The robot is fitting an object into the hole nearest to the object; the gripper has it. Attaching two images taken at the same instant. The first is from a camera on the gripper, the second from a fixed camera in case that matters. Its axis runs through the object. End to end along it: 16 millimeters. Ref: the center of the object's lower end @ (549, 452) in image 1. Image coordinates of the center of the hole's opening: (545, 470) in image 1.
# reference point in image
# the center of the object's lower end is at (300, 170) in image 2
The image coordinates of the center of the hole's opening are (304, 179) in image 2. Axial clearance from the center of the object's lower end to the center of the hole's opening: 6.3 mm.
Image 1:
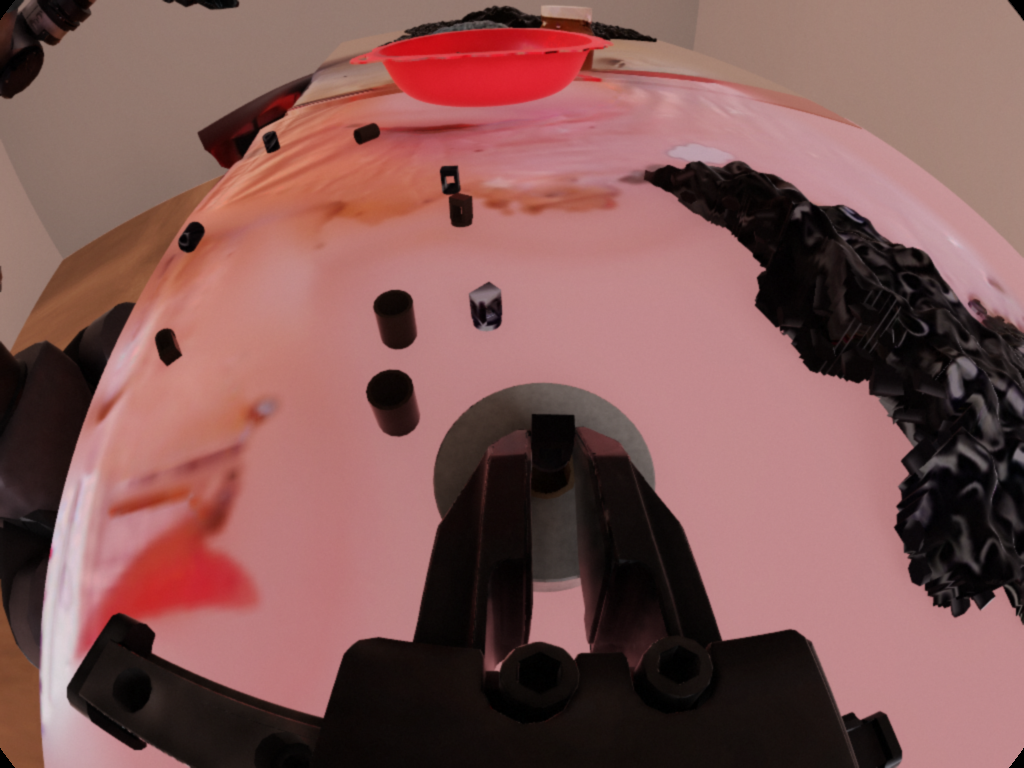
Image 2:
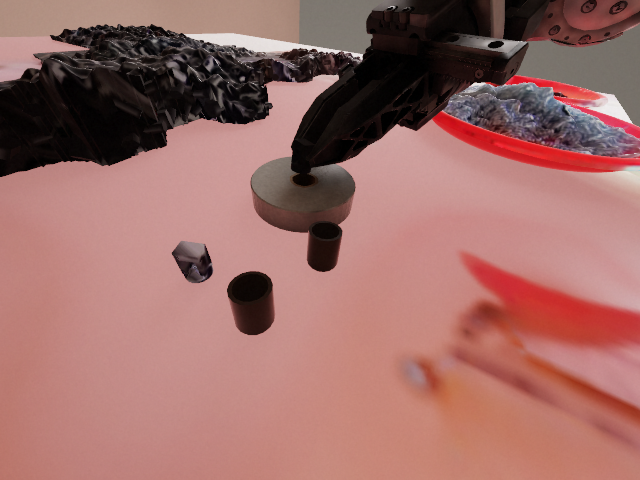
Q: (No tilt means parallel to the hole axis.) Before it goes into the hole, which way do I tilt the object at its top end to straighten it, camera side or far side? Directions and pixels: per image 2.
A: Camera side

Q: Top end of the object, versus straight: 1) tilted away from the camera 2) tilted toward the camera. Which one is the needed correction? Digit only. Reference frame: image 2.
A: 2

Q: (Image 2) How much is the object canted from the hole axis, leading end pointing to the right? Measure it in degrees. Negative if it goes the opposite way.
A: -6

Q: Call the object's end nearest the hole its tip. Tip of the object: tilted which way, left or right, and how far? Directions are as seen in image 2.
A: 6° to the left

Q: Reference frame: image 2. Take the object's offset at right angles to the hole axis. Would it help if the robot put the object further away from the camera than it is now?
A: Yes

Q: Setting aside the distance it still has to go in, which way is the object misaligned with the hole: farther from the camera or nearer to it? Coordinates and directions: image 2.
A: Nearer

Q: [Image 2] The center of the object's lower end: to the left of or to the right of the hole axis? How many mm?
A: Left, 2.1 mm

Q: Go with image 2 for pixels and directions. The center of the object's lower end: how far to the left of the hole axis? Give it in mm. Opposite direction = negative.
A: 2.1

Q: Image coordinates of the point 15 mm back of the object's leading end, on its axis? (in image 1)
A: (553, 429)

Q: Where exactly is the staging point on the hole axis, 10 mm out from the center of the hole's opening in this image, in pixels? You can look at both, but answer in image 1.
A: (547, 452)

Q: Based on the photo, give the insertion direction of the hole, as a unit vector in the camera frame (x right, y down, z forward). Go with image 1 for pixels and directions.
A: [0.02, 0.62, 0.79]

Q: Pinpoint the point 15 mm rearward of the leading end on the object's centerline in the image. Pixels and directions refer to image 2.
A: (304, 143)

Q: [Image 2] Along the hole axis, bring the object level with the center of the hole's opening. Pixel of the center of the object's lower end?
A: (300, 180)

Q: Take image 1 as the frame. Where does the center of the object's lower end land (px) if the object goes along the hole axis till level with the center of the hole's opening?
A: (547, 463)

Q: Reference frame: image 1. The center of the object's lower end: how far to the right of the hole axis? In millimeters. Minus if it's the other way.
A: 0.4

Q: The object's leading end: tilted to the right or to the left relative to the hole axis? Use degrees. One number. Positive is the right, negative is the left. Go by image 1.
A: -1

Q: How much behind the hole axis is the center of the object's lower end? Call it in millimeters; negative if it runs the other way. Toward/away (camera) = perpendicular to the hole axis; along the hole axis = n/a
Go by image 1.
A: 2.2

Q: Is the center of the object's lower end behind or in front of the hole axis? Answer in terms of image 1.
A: Behind
